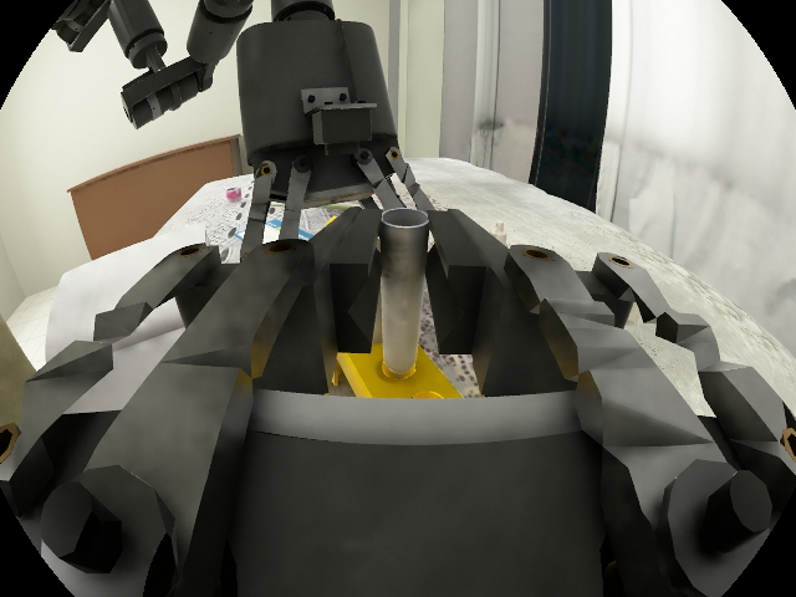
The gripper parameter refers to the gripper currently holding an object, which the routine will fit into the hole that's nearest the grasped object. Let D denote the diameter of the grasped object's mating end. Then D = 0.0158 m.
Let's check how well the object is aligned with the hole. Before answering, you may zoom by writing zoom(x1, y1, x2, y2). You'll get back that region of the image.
zoom(290, 230, 470, 410)
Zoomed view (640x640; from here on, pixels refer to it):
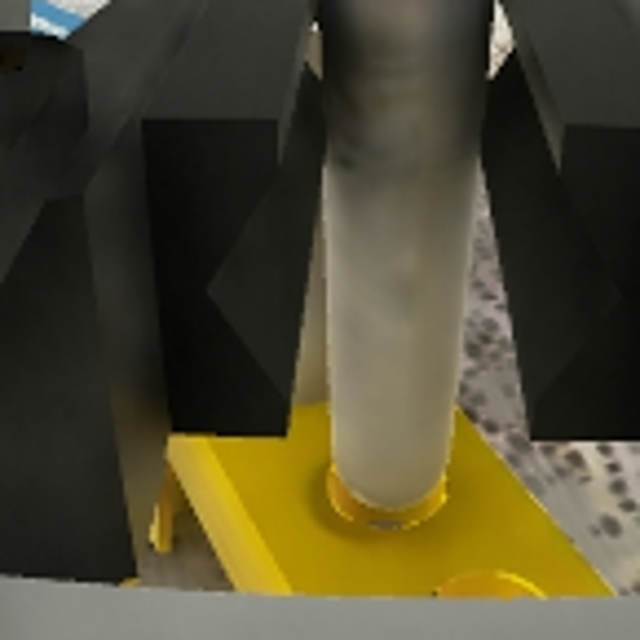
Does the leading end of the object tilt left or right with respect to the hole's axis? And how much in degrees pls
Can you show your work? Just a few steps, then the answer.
Leading end at (390, 478)
50 mm back along its center line: (401, 179)
If it were straight, that would be at (399, 161)
The difference has a component of 2.2 px right
At about 9.27 px/mm, that's 2.2 / 9.27 = 0.2 mm
Its upper end leans asin(0.2 / 50) = 0° that way
So: 0°
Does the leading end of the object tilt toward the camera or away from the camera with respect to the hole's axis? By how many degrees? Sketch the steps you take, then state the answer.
Leading end at (390, 478)
50 mm back along its center line: (401, 179)
If it were straight, that would be at (399, 161)
The difference has a component of 17.0 px toward the camera
At about 4.71 px/mm, that's 17.0 / 4.71 = 3.6 mm
Its upper end leans asin(3.6 / 50) = 4° that way, so its leading end points away from the camera
So: 4° away
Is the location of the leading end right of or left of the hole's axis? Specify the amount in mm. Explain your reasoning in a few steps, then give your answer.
Leading end at (390, 478), hole at (387, 482)
Gap along the axis ≈ 1.4 mm
Pushed straight in, it lands at (389, 485)
Its miss has a component of 2.6 px right
Scale that way ≈ 7.22 px/mm
Offset = 2.6 / 7.22 = 0.4 mm
So: 0.4 mm right
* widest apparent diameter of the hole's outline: 115 px
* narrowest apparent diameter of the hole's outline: 83 px
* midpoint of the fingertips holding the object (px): (405, 34)
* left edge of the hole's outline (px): (329, 480)
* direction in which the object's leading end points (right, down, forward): [-0.02, 0.78, 0.62]
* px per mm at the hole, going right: 7.2
